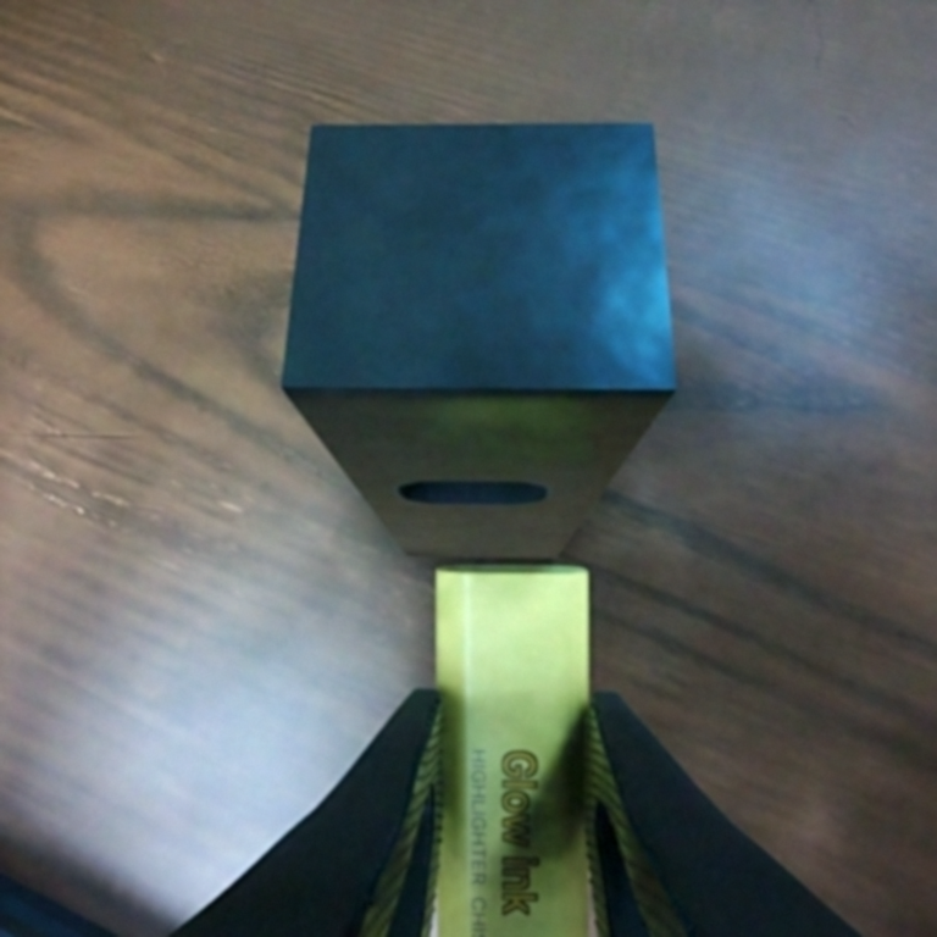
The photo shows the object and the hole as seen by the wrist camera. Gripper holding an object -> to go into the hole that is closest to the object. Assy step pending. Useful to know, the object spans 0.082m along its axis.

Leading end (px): [511, 568]
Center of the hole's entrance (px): [472, 493]
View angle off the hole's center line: 75.3 deg
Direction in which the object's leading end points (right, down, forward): [0.00, -1.00, 0.07]
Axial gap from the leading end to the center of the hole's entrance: 14.1 mm
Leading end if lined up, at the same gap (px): [471, 573]
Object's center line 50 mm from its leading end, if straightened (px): [512, 933]
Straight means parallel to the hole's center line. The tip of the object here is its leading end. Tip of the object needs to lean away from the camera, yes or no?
Yes
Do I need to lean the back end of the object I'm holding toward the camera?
Yes.
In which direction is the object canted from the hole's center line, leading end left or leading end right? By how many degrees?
Left, 0.4 deg
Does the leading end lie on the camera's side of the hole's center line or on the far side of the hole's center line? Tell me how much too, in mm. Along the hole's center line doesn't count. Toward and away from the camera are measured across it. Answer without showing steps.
Camera's side, 6.6 mm
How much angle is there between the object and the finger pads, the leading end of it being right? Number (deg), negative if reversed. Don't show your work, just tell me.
-0.4
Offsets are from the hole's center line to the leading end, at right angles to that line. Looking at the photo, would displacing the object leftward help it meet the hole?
Yes
